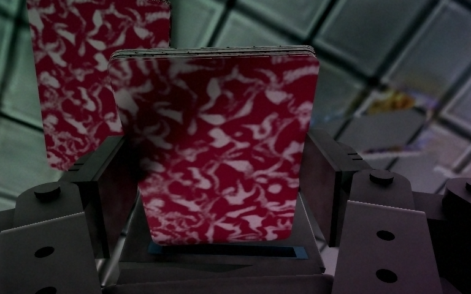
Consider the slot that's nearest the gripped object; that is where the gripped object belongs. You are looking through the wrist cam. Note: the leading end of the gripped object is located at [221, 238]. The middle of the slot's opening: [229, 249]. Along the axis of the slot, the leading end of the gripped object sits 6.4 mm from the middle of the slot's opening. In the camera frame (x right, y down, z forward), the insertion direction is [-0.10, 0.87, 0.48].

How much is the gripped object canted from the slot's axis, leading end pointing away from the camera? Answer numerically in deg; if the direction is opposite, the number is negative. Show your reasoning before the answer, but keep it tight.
Leading end at [221, 238]
50 mm back along its center line: [218, 155]
If it were straight, that would be at [233, 136]
The difference has a component of 16.1 px toward the camera
At about 1.35 px/mm, that's 16.1 / 1.35 = 11.9 mm
Its rear end leans asin(11.9 / 50) = 14° that way, so its leading end points away from the camera
=> +14
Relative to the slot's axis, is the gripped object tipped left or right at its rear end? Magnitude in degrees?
left, 5°
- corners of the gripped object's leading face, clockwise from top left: [158, 237], [285, 231], [287, 239], [157, 246]
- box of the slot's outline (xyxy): [160, 242, 297, 257]
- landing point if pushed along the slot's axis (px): [220, 249]
